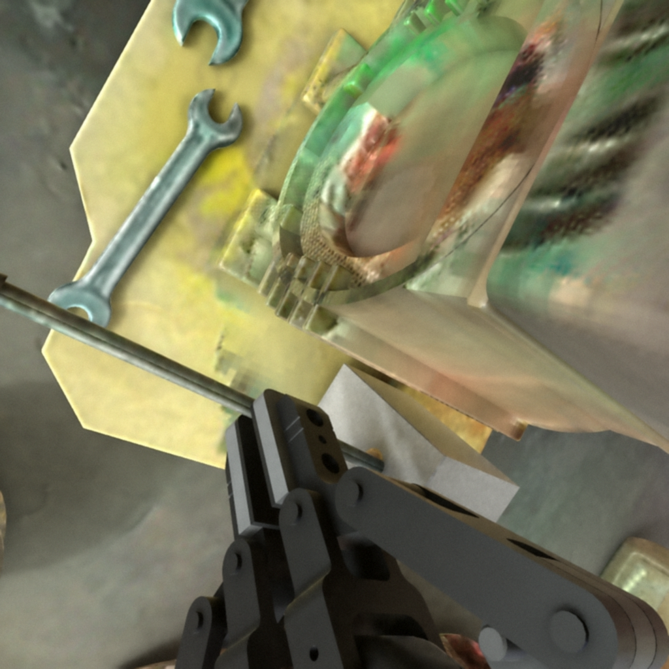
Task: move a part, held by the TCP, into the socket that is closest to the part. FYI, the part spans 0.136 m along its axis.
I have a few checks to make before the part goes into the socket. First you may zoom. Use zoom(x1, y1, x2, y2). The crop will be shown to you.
zoom(320, 420, 420, 520)
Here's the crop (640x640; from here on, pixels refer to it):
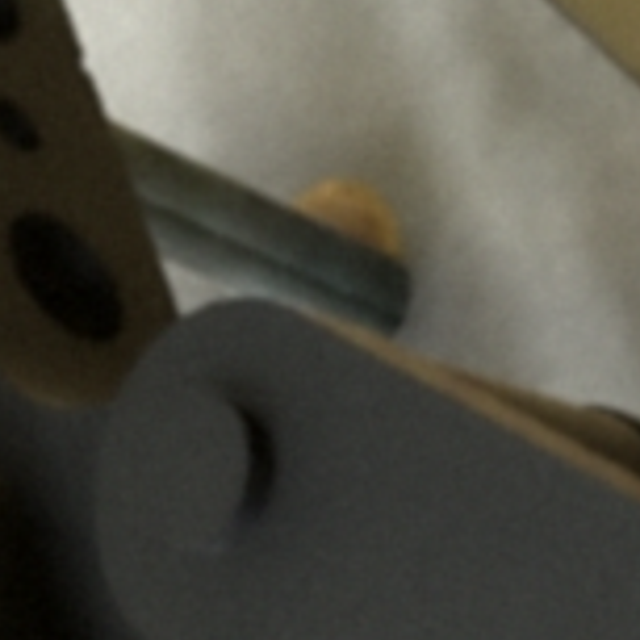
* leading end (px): (375, 302)
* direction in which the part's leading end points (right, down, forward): [0.72, 0.45, 0.53]
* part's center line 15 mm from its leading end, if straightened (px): (189, 235)
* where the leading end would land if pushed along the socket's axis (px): (377, 302)
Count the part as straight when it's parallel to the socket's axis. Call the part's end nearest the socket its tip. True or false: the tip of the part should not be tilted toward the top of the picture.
False
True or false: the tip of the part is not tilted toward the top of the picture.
True
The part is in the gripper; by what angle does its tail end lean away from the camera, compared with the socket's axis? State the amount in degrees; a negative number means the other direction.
0
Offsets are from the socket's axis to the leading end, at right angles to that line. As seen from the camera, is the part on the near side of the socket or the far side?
near
